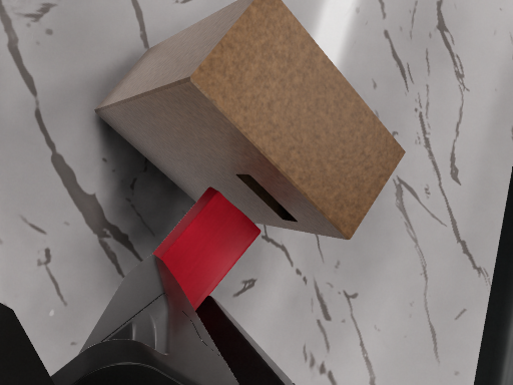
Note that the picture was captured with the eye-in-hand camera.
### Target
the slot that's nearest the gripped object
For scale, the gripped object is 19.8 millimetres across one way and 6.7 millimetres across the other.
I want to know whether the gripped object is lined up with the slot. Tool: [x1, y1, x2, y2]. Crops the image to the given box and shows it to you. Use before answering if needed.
[120, 120, 340, 340]
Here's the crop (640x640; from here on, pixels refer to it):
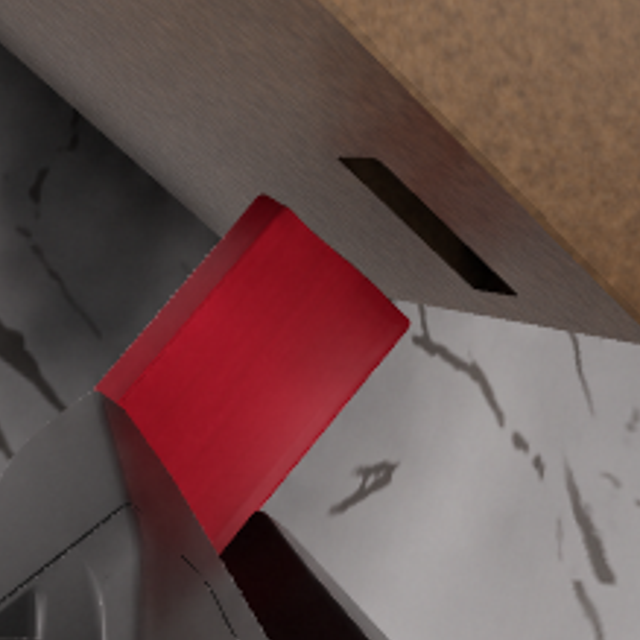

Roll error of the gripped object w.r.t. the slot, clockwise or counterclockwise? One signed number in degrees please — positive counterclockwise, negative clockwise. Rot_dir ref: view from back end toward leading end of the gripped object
-4

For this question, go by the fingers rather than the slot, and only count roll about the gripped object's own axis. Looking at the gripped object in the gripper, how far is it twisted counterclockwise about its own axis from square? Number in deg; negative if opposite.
2

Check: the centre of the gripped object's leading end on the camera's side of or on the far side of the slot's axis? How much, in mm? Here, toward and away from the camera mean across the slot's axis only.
Far side, 4.5 mm

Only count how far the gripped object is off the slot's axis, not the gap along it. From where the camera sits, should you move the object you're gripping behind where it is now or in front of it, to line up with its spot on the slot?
In front

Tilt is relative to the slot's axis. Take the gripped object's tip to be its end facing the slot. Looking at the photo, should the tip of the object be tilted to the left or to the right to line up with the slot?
To the left.

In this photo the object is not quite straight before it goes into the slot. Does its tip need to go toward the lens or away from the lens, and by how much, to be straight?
Away from the lens, 10°
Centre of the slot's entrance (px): (428, 227)
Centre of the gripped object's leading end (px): (339, 256)
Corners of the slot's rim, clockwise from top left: (334, 156), (377, 157), (520, 297), (474, 289)
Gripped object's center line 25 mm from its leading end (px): (176, 451)
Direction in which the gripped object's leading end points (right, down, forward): [0.63, -0.76, 0.12]

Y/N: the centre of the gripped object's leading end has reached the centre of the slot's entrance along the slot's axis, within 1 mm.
No
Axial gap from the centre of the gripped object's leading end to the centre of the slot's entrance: 6.5 mm
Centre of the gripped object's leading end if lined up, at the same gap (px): (391, 279)
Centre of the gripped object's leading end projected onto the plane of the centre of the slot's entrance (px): (376, 206)
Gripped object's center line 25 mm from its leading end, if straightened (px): (190, 461)
